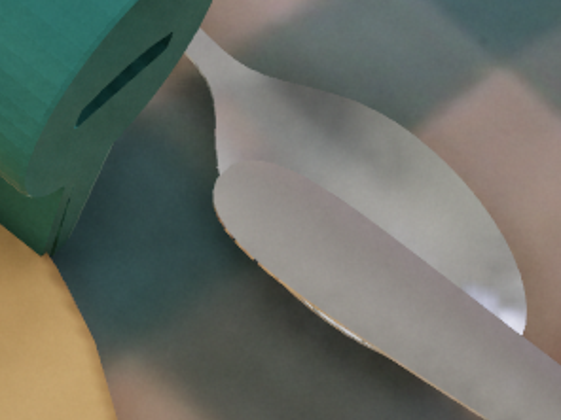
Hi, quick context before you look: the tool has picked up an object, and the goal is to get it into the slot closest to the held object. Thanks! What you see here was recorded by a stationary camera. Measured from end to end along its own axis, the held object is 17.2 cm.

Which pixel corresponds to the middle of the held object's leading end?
(223, 172)
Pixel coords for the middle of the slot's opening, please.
(126, 75)
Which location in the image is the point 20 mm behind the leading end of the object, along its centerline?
(355, 273)
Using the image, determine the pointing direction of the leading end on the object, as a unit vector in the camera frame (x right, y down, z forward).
[-0.79, -0.59, 0.19]
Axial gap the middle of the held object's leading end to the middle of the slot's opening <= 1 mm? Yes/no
no
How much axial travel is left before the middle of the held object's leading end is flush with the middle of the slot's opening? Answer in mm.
17.5 mm
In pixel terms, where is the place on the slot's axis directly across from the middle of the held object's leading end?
(237, 160)
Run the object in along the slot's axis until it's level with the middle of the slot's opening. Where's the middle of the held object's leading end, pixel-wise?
(111, 86)
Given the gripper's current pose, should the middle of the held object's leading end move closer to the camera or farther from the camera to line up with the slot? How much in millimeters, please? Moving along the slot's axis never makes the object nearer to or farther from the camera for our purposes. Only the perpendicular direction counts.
2.6 mm farther
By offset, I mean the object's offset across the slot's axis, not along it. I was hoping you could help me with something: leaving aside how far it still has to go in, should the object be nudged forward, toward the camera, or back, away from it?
back
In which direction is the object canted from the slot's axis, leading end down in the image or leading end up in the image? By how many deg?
0 degrees
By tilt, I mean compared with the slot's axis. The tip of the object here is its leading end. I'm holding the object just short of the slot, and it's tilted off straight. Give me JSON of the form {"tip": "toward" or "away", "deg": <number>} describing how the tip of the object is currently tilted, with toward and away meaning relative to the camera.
{"tip": "away", "deg": 2}
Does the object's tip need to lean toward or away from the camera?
It needs to lean toward the camera.
